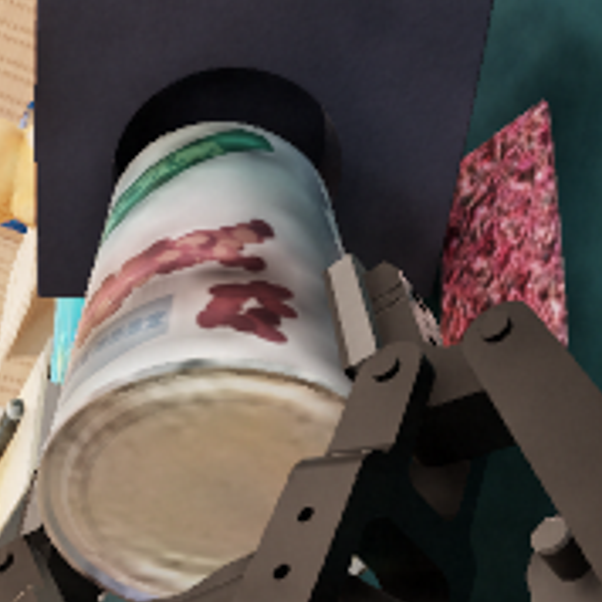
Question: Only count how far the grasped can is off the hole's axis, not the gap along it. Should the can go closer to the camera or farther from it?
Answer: Closer

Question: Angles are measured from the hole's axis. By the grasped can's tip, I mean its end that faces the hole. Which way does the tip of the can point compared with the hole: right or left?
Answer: Right

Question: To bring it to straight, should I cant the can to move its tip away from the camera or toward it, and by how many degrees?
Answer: Tip toward the camera, 6°

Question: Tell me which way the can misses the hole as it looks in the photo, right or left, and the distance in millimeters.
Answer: Left, 5.6 millimeters

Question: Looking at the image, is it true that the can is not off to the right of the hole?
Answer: Yes
